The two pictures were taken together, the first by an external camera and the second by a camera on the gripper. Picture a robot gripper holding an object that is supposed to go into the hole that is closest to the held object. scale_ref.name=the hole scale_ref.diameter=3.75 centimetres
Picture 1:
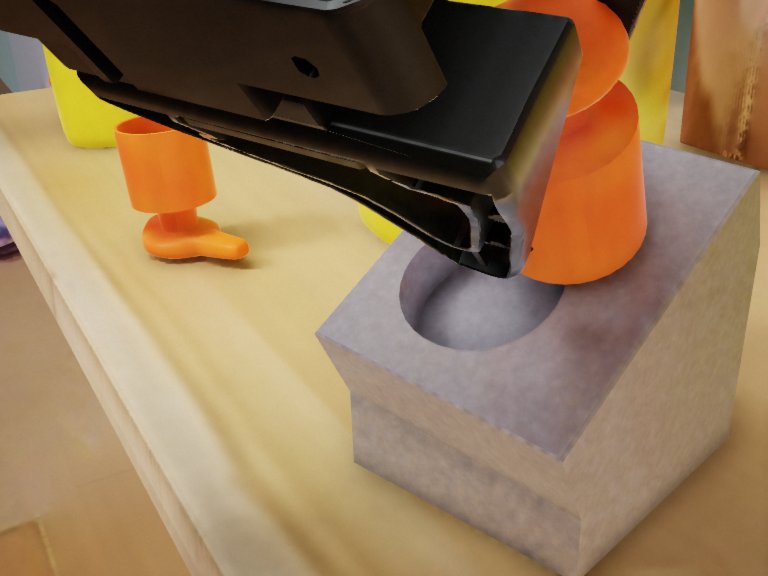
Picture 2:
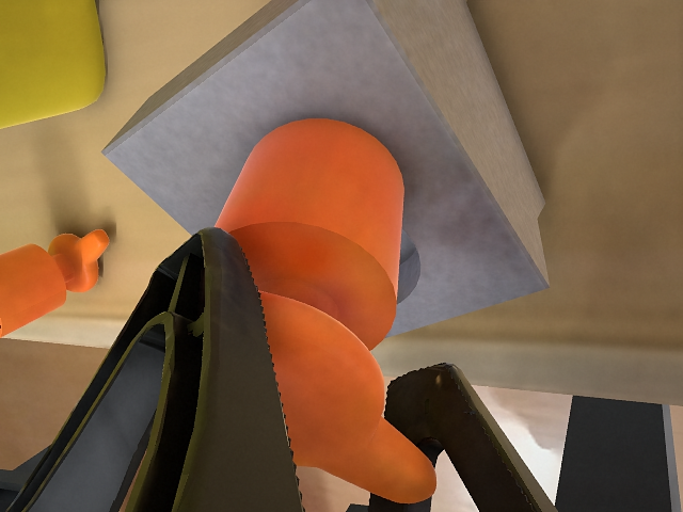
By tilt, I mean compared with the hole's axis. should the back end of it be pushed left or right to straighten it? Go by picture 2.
left
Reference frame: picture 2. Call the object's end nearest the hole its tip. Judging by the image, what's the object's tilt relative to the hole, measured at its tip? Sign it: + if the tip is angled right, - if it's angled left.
-3.2°
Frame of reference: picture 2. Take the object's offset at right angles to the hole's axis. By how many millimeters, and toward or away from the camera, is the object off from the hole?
21 mm toward the camera.
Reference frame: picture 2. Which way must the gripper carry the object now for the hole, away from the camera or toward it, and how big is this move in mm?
Away from the camera, 21 mm.
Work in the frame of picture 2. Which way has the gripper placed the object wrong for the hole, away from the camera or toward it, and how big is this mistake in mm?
Toward the camera, 21 mm.
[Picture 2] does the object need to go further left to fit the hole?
no
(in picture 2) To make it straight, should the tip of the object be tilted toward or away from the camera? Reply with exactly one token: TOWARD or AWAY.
TOWARD
